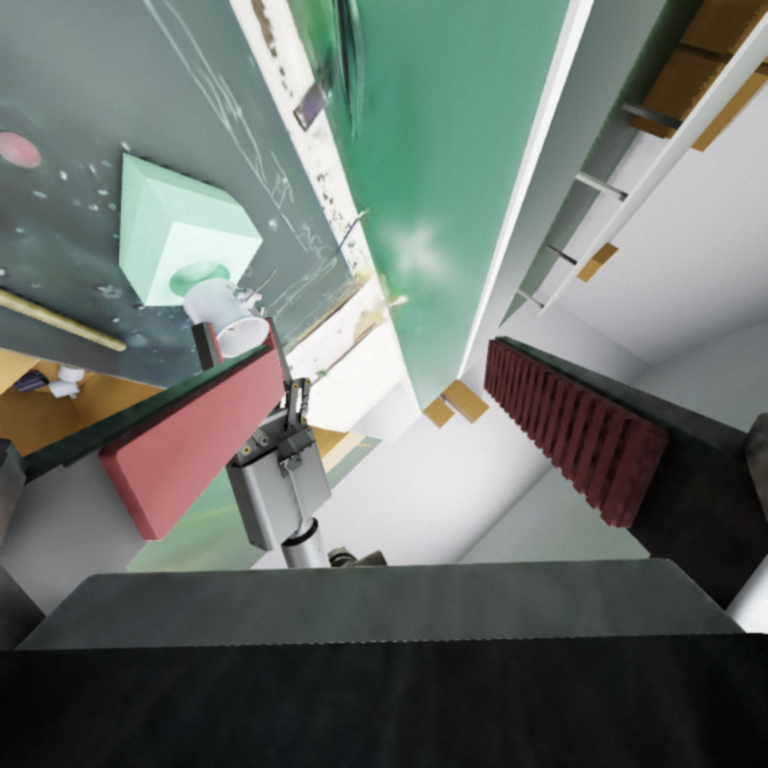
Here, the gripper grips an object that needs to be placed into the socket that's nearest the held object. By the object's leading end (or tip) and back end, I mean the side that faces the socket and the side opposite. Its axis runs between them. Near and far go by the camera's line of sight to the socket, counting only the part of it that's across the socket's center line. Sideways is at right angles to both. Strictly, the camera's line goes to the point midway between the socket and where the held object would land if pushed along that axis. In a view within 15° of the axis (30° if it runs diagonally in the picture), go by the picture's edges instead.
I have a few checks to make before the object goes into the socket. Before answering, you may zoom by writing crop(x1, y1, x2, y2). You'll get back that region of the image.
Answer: crop(110, 230, 260, 380)
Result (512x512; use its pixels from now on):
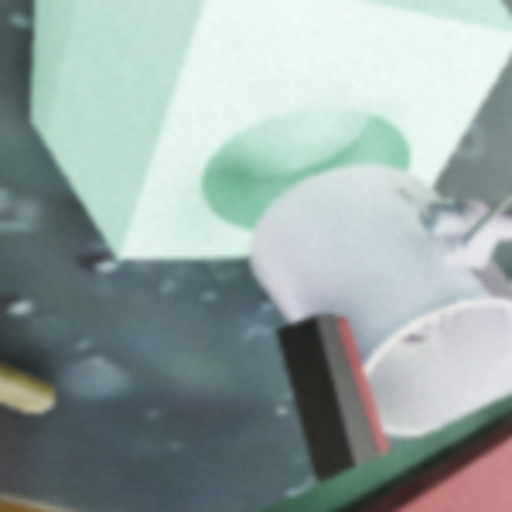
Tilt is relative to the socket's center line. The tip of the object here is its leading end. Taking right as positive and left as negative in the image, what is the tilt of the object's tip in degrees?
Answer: -5°
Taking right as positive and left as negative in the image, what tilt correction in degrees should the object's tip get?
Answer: 5°
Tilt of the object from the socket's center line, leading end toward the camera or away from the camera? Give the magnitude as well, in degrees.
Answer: 10 degrees away
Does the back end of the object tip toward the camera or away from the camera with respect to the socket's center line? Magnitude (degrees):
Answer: 10 degrees toward
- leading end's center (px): (353, 239)
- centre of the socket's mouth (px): (312, 174)
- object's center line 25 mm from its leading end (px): (399, 298)
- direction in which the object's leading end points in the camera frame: [-0.65, -0.75, 0.14]
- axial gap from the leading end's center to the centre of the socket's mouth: 23.3 mm
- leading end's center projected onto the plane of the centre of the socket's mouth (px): (313, 175)
